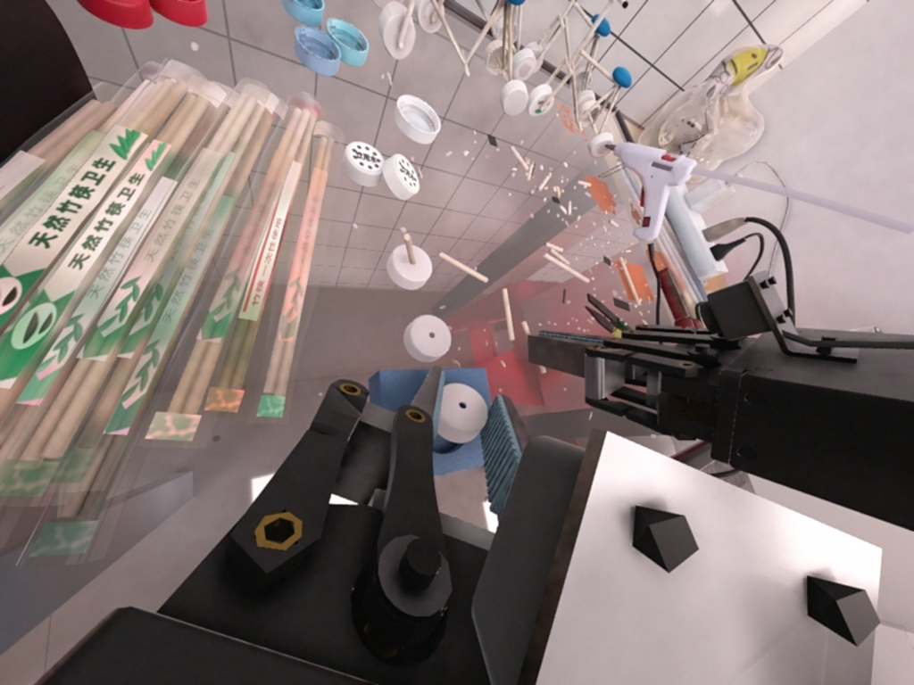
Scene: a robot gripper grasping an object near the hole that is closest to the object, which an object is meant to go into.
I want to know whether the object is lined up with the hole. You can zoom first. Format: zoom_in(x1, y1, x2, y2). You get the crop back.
zoom_in(400, 350, 520, 470)
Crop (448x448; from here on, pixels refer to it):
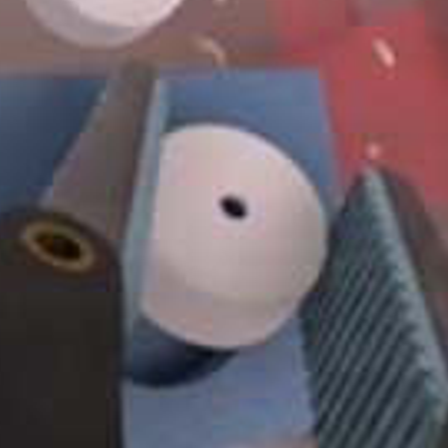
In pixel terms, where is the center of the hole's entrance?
(165, 264)
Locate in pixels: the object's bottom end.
(205, 249)
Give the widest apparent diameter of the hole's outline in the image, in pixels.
240 px
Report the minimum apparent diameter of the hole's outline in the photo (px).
207 px
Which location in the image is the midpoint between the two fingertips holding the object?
(236, 196)
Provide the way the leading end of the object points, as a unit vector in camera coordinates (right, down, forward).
[-0.36, 0.69, 0.63]
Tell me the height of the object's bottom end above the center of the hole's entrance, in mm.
6.6 mm
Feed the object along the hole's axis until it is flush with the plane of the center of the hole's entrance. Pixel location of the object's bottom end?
(184, 254)
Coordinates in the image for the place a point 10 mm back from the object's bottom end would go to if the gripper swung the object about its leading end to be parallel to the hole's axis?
(240, 241)
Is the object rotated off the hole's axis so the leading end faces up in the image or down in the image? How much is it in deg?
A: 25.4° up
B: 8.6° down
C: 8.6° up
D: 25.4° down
D
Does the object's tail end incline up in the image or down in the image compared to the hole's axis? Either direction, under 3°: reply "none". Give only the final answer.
Up
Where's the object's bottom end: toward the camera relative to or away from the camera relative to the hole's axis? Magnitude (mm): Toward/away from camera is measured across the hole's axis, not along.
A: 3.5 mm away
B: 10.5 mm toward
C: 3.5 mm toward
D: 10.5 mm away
A
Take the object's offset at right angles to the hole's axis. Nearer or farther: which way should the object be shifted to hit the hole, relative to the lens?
Nearer
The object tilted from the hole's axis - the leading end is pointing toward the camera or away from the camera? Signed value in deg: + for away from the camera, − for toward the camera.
0.0
